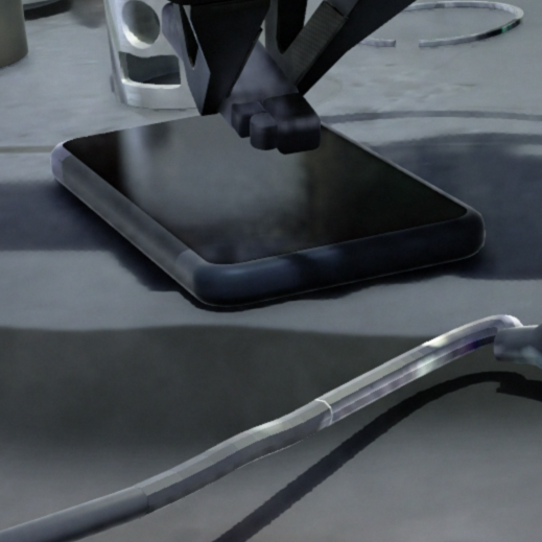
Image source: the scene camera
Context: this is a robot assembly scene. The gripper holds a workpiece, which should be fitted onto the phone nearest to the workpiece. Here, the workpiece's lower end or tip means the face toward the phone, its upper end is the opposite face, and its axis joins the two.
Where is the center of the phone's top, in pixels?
(250, 175)
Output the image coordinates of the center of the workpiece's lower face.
(237, 91)
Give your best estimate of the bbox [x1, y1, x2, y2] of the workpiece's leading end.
[167, 27, 319, 156]
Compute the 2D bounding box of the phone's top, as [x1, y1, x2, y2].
[44, 96, 492, 273]
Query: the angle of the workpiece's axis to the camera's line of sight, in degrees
62°
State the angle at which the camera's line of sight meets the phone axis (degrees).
74°
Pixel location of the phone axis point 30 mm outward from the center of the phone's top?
(238, 67)
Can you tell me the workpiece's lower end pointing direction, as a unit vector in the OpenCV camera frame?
[-0.01, 0.85, 0.52]
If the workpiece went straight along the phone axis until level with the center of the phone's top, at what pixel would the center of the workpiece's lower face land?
(246, 169)
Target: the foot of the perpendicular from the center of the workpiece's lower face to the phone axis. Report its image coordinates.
(241, 97)
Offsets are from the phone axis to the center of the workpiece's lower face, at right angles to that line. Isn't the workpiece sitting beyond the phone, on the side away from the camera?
Yes
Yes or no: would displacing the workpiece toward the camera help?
Yes
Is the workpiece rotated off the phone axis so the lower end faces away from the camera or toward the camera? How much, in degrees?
Away, 14°
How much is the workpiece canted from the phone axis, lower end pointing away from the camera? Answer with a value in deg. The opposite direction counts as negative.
14
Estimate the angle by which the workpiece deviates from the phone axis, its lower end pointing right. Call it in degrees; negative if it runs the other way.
-5
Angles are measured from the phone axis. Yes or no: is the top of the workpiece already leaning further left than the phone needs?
no
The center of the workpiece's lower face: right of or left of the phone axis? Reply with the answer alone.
Left
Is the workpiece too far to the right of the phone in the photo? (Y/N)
N
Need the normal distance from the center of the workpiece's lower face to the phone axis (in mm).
6.3 mm
